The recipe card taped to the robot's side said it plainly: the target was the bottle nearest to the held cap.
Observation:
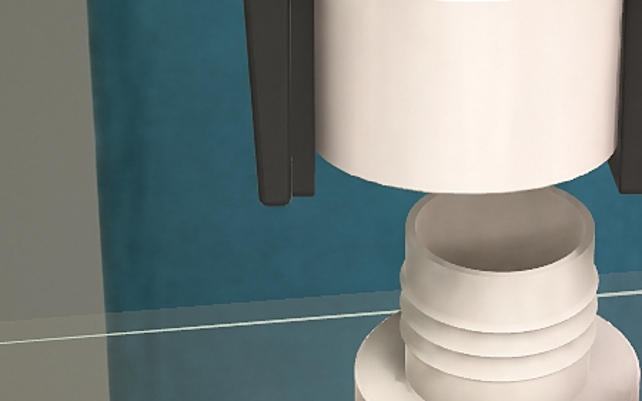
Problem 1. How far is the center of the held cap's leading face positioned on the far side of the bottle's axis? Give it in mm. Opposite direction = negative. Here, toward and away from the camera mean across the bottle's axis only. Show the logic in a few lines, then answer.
Lower end at [463, 137], bottle at [500, 226]
Gap along the axis ≈ 20.7 mm
Pushed straight on, it lands at [461, 270]
Its miss has a component of 44.9 px toward the camera
Scale that way ≈ 3.95 px/mm
Offset = 44.9 / 3.95 = 11.4 mm
Answer: -11.4
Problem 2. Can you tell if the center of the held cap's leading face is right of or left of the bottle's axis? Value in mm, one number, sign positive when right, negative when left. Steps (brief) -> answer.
Lower end at [463, 137], bottle at [500, 226]
Gap along the axis ≈ 20.7 mm
Pushed straight on, it lands at [461, 270]
Its miss has a component of 37.8 px left
Scale that way ≈ 7.36 px/mm
Offset = 37.8 / 7.36 = 5.1 mm
Answer: -5.1
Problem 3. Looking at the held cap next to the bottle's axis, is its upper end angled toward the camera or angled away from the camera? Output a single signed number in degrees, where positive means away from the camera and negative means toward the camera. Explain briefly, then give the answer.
If it were straight, the held cap would be seen about 59° from end-on
It's seen about 69° from end-on
Its upper end leans 69 - 59 = 10° away from the camera, so its lower end points toward the camera
Answer: 10
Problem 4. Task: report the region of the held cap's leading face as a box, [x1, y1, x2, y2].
[309, 83, 617, 195]
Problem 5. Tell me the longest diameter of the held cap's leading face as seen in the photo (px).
307 px
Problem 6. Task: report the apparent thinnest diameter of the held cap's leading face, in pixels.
111 px
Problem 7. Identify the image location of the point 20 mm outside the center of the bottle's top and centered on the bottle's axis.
[502, 99]
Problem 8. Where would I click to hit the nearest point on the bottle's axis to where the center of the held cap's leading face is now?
[503, 94]
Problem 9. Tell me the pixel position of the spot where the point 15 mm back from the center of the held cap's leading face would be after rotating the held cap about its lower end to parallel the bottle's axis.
[464, 36]
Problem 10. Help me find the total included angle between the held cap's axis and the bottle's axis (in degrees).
9°
